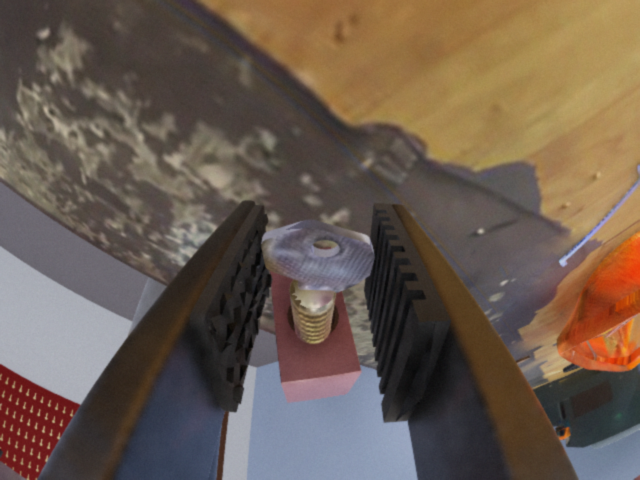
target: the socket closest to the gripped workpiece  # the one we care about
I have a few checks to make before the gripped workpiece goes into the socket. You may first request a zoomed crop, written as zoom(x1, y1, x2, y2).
zoom(250, 240, 410, 400)
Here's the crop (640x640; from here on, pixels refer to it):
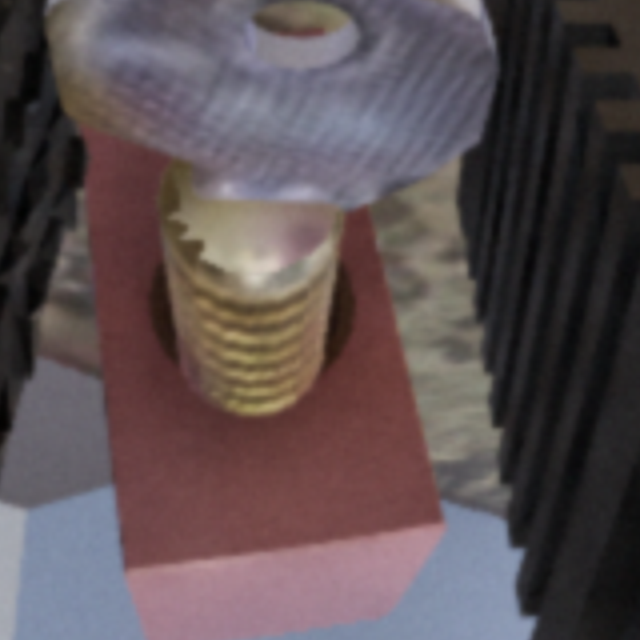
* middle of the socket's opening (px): (252, 300)
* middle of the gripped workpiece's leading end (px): (250, 352)
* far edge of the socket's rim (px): (257, 223)
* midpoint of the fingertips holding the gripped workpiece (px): (286, 35)
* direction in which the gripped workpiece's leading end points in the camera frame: [-0.02, 0.61, 0.79]
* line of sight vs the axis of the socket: 27°
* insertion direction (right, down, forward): [-0.05, 0.66, 0.75]
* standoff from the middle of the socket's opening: 2.7 mm
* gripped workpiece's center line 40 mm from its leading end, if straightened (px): (267, 65)
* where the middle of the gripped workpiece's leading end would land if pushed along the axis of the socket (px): (249, 365)

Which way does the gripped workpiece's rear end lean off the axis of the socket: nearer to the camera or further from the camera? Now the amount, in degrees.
nearer, 3°

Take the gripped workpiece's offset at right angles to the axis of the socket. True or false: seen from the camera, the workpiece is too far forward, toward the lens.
True
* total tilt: 4°
